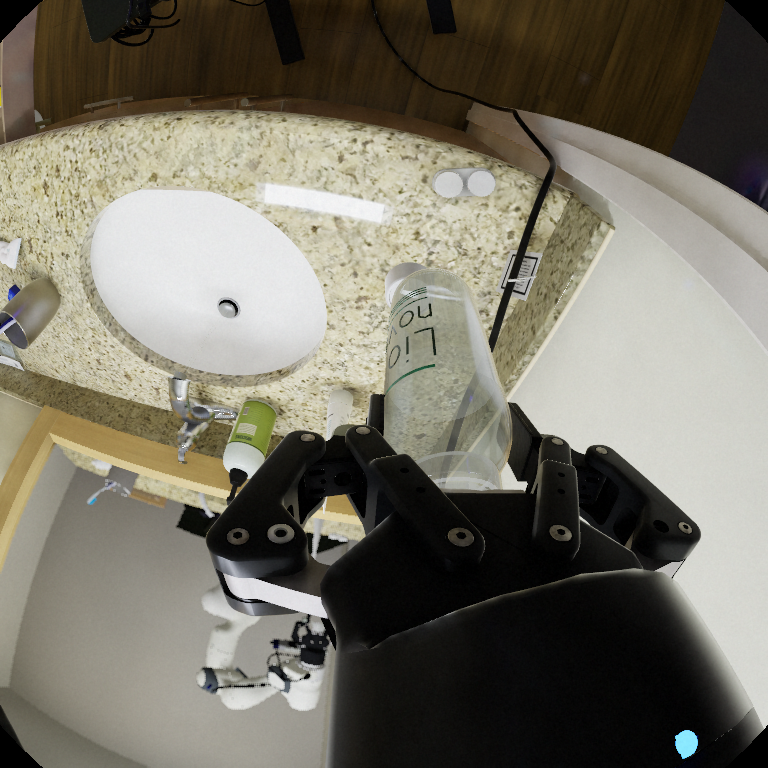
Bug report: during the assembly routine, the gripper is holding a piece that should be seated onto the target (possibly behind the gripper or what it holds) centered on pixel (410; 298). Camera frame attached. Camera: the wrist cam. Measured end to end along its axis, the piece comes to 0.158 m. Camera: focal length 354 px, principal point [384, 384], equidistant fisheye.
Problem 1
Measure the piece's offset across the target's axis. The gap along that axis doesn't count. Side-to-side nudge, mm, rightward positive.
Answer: -15.2 mm
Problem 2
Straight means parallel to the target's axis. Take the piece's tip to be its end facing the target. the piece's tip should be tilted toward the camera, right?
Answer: yes
